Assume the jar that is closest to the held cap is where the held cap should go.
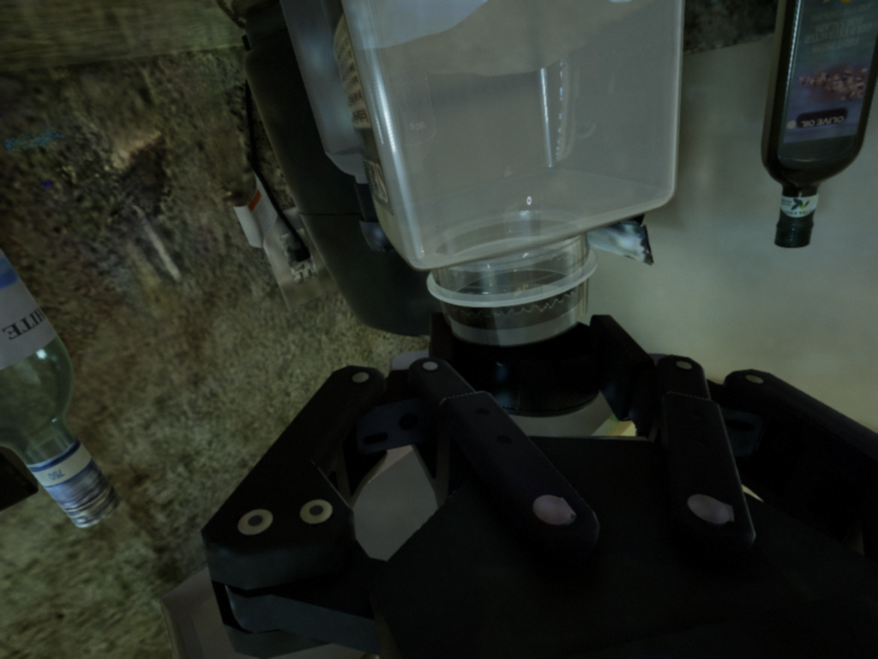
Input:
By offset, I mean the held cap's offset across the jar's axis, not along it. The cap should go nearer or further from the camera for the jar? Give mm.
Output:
Further, 1.3 mm.
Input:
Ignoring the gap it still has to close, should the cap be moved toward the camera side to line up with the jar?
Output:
No
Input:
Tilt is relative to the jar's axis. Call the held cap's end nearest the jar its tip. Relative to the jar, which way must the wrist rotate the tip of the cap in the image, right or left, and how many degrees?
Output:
Left, 12 degrees
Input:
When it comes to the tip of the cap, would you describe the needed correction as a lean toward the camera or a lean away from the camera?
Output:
Toward
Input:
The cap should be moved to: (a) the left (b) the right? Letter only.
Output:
a
